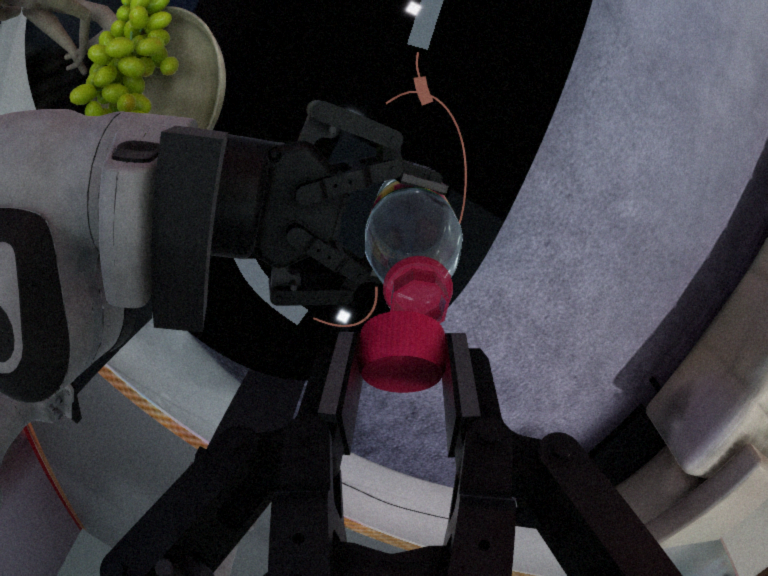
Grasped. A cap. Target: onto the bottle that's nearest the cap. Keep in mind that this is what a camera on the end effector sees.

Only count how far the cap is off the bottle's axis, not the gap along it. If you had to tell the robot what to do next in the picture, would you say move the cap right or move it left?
I'd say move it right.
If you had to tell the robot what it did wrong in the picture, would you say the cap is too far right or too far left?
I'd say it's too far left.
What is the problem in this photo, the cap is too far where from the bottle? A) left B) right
A
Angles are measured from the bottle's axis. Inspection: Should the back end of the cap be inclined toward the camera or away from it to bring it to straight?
The back end should be inclined 22° toward the camera.
